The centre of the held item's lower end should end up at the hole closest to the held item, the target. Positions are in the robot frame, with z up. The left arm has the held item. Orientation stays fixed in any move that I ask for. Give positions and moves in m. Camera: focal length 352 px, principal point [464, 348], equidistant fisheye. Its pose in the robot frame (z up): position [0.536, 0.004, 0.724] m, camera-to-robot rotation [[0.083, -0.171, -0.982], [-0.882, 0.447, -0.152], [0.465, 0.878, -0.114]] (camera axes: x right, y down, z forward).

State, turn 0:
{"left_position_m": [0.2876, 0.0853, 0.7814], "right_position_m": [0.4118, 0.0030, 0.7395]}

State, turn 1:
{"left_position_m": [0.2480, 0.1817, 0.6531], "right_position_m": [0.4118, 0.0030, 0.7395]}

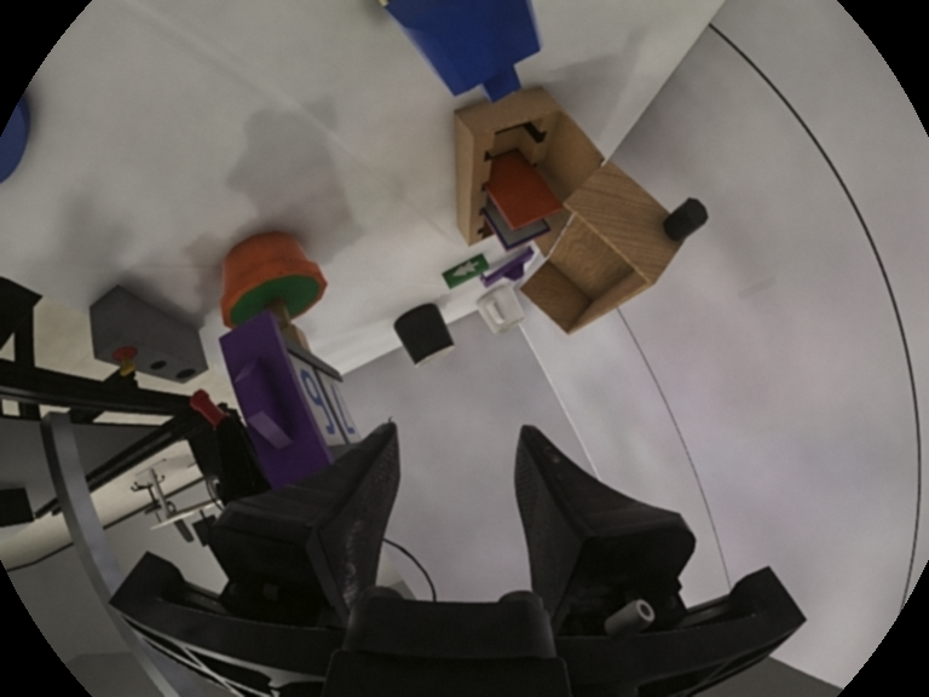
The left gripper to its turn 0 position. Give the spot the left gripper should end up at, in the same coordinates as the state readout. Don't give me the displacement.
[0.2876, 0.0853, 0.7814]

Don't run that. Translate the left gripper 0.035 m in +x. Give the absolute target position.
[0.2830, 0.1817, 0.6531]
